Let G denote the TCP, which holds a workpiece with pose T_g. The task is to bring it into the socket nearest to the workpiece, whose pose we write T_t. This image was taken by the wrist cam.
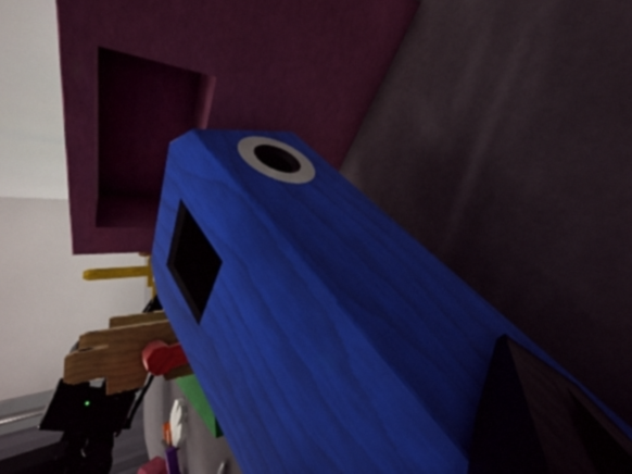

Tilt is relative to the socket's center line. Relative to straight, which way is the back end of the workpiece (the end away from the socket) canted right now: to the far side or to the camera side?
Far side
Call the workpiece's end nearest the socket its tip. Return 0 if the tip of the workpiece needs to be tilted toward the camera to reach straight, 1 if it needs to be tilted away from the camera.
1
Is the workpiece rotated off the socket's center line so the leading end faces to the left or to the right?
left
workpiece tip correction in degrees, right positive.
14
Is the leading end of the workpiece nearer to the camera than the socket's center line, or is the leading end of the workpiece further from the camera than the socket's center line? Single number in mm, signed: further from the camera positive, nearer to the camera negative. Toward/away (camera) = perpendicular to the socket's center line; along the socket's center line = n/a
4.1
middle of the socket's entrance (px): [151, 158]
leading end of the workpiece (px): [206, 202]
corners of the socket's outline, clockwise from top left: [93, 44], [216, 77], [186, 227], [95, 227]
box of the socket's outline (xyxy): [93, 44, 216, 227]
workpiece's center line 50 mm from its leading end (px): [316, 353]
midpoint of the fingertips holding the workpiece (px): [420, 434]
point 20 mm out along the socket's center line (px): [156, 193]
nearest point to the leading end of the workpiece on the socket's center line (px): [157, 201]
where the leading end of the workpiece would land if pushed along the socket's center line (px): [193, 162]
